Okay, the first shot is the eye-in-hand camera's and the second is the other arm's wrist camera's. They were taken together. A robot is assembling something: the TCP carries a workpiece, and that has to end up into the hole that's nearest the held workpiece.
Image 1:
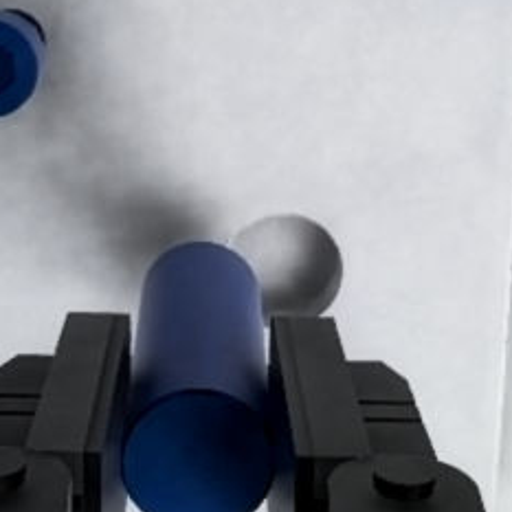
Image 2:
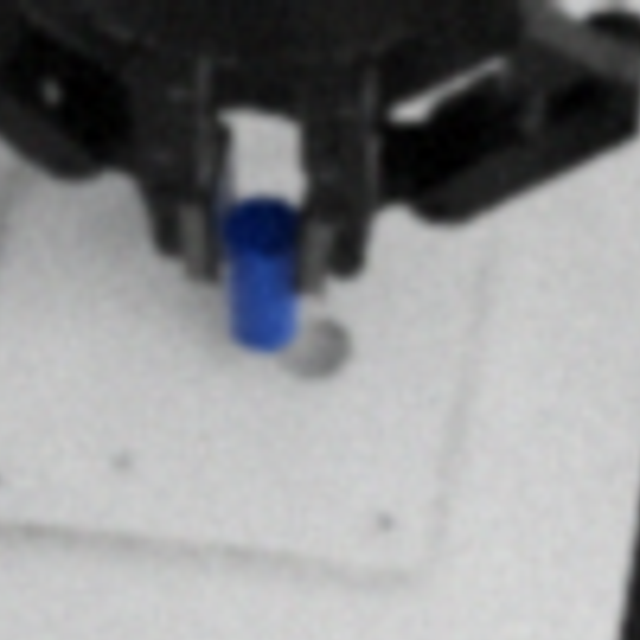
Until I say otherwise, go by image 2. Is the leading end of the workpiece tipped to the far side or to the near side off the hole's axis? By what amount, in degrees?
near side, 0.3°
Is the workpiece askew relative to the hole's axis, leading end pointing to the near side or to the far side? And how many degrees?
near side, 0.3°
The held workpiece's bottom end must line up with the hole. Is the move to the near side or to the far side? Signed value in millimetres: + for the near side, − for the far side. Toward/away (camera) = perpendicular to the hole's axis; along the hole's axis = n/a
+1
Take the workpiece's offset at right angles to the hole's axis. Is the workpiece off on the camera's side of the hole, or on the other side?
the other side
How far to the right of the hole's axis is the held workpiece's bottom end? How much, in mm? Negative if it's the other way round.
-11
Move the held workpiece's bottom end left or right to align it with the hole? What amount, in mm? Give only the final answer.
right, 11 mm
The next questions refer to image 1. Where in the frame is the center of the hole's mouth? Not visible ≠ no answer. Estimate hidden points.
[280, 271]
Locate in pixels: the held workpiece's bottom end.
[200, 297]
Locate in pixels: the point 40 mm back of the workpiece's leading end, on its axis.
[198, 425]
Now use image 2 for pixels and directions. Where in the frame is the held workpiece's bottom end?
[263, 323]
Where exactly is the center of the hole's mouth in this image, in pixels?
[312, 346]
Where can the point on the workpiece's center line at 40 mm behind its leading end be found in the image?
[263, 244]
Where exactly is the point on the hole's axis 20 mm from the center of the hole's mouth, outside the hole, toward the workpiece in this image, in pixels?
[313, 309]
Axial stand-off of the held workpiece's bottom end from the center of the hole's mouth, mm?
10 mm
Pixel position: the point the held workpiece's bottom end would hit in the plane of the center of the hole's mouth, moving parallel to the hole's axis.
[263, 341]
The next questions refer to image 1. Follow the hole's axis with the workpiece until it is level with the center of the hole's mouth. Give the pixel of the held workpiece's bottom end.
[201, 272]
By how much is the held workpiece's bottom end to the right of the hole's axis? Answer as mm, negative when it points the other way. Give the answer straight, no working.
-11
